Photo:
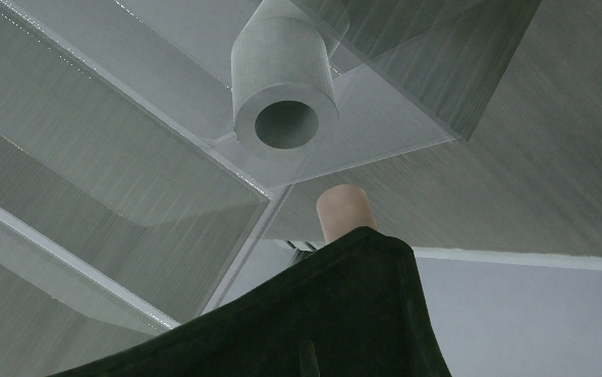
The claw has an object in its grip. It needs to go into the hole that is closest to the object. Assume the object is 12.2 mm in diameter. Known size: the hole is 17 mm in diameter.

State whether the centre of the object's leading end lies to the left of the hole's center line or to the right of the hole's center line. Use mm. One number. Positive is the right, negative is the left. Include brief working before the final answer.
Leading end at (341, 201), hole at (286, 125)
Gap along the axis ≈ 28.6 mm
Pushed straight in, it lands at (327, 123)
Its miss has a component of 40.6 px to the right
Scale that way ≈ 3.77 px/mm
Offset = 40.6 / 3.77 = 10.8 mm
Answer: 10.8

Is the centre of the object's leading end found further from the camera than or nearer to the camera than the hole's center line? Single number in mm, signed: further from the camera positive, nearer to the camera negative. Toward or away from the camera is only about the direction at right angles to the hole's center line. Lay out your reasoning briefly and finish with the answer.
Leading end at (341, 201), hole at (286, 125)
Gap along the axis ≈ 28.6 mm
Pushed straight in, it lands at (327, 123)
Its miss has a component of 4.0 px further from the camera
Scale that way ≈ 2.85 px/mm
Offset = 4.0 / 2.85 = 1.4 mm
Answer: 1.4

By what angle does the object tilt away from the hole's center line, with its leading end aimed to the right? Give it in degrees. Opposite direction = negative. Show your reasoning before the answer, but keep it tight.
Leading end at (341, 201)
10 mm back along its center line: (351, 233)
If it were straight, that would be at (346, 233)
The difference has a component of 4.4 px to the right
At about 4.36 px/mm, that's 4.4 / 4.36 = 1.0 mm
Its rear end leans asin(1.0 / 10) = 6° that way, so its leading end points to the left
Answer: -6

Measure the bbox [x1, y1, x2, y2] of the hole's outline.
[254, 100, 318, 149]

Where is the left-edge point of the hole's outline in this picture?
(255, 130)

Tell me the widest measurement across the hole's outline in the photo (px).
64 px

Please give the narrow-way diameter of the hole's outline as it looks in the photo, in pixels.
48 px

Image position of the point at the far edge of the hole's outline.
(290, 148)

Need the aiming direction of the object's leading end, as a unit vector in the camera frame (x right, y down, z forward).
[-0.19, -0.72, 0.67]
